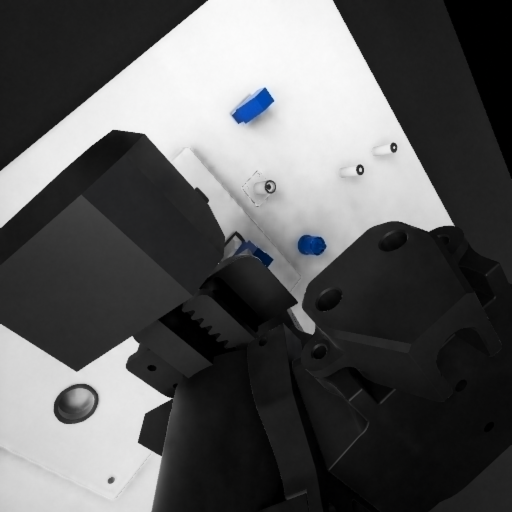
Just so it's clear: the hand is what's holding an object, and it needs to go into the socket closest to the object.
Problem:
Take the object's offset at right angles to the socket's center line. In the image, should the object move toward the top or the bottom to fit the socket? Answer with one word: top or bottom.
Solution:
top

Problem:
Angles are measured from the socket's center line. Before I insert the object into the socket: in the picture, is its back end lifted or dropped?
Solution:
Dropped

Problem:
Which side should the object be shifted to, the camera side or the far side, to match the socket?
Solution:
The camera side, 4 mm.

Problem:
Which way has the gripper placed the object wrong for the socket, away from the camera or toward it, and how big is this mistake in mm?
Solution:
Away from the camera, 4 mm.

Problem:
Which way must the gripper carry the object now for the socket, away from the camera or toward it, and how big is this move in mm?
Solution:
Toward the camera, 4 mm.
